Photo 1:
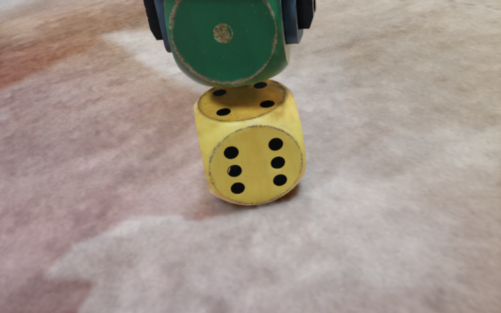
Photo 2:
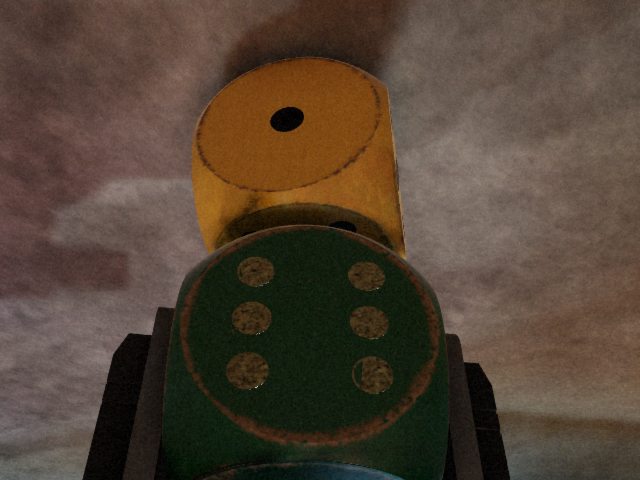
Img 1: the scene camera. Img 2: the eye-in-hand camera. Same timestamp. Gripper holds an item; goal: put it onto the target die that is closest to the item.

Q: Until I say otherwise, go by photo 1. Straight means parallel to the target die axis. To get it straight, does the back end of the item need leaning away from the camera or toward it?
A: Toward the camera

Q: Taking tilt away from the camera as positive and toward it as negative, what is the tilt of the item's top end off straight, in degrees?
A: +5°

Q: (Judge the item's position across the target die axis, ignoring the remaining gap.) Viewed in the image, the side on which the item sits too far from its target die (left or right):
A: Right

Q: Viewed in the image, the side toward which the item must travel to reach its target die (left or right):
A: Left

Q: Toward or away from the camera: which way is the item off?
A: Away from the camera

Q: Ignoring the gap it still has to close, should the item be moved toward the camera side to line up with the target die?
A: Yes
